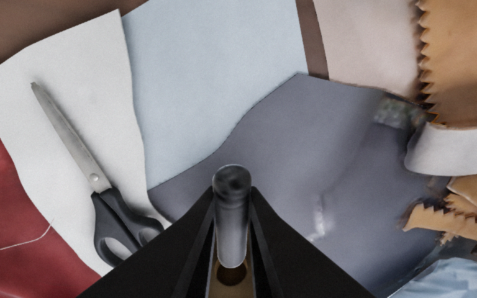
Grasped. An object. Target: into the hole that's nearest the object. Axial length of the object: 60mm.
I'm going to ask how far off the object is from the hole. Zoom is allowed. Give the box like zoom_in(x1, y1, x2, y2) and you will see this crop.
zoom_in(190, 138, 350, 298)
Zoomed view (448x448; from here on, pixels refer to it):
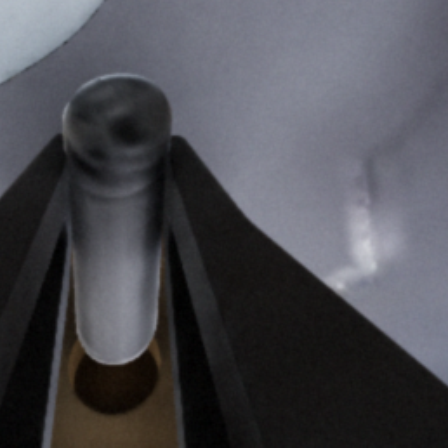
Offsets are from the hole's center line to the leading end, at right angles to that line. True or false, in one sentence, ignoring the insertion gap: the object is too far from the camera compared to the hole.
True, it is too far from the camera.
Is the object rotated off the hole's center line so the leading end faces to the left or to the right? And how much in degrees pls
Left, 3.4°
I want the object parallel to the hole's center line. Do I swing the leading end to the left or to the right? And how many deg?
Right, 3.4°
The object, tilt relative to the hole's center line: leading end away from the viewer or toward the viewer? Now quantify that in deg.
Toward, 16.0°
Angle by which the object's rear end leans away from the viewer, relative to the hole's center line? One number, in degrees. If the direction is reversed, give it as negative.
16.0
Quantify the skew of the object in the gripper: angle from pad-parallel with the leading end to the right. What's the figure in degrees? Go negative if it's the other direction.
0.2
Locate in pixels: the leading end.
(115,335)
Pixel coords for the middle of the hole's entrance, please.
(114,362)
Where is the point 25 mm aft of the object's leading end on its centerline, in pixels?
(114,251)
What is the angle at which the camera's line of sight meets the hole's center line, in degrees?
15.7°
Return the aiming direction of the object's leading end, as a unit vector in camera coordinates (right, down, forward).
[-0.01, 0.86, 0.51]
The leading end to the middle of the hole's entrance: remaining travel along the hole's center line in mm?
5.3 mm
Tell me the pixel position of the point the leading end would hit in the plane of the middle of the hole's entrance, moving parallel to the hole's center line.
(116,343)
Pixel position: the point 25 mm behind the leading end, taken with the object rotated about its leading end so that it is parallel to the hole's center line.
(110,287)
